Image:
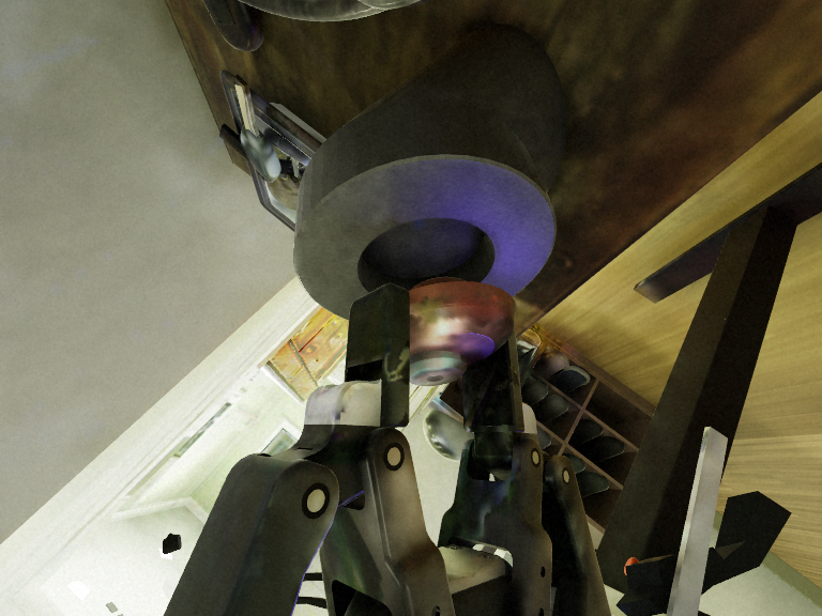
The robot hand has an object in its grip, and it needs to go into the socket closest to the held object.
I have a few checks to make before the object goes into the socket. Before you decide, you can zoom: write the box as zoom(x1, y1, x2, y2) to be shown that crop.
zoom(310, 190, 610, 490)
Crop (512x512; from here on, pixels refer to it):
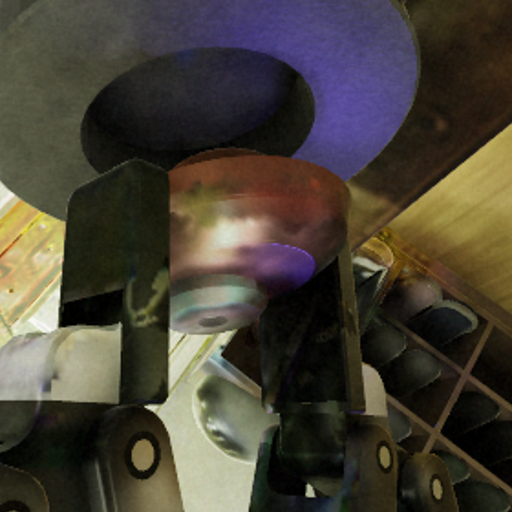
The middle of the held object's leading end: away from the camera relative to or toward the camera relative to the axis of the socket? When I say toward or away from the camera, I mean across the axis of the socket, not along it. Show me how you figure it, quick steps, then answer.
Leading end at (220, 179), socket at (198, 134)
Gap along the axis ≈ 14.6 mm
Pushed straight in, it lands at (210, 124)
Its miss has a component of 7.8 px toward the camera
Scale that way ≈ 2.78 px/mm
Offset = 7.8 / 2.78 = 2.8 mm
So: toward
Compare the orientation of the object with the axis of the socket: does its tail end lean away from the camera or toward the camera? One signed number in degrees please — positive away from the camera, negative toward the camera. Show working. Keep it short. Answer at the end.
If it were straight, the object would be seen about 57° from end-on
It's seen about 58° from end-on
Its tail end leans 58 - 57 = 1° away from the camera, so its leading end points toward the camera
So: +1
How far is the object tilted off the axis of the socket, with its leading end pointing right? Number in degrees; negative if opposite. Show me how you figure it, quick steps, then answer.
Leading end at (220, 179)
20 mm back along its center line: (234, 267)
If it were straight, that would be at (236, 266)
The difference has a component of 2.4 px left
At about 5.3 px/mm, that's 2.4 / 5.3 = 0.5 mm
Its tail end leans asin(0.5 / 20) = 1° that way, so its leading end points right
So: +1
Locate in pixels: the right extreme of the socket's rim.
(315, 112)
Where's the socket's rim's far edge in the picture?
(210, 194)
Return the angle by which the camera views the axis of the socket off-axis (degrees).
53°
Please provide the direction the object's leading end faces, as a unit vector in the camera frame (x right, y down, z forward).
[-0.09, -0.85, 0.52]
